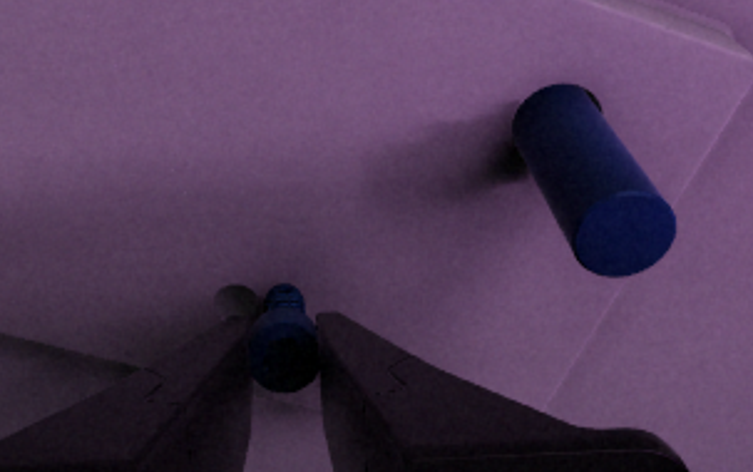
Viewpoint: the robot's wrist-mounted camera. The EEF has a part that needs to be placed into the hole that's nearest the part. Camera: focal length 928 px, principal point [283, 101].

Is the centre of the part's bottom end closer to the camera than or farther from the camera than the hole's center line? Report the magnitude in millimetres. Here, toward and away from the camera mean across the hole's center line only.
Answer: Closer, 2 mm

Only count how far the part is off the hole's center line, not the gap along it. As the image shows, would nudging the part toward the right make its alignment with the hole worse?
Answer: Yes

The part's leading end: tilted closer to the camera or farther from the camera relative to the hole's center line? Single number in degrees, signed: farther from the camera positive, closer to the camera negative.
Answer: 19

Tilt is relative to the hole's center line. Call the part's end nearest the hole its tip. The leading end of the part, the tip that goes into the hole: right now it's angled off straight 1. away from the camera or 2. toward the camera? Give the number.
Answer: 1
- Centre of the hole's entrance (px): [235, 302]
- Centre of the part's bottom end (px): [284, 303]
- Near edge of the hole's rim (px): [234, 284]
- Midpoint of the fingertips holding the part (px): [291, 332]
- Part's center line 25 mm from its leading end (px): [285, 352]
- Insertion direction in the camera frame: [-0.03, -0.45, 0.89]
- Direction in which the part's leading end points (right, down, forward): [-0.01, -0.12, 0.99]
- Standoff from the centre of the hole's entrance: 3 mm
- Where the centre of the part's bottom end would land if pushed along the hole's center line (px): [283, 293]
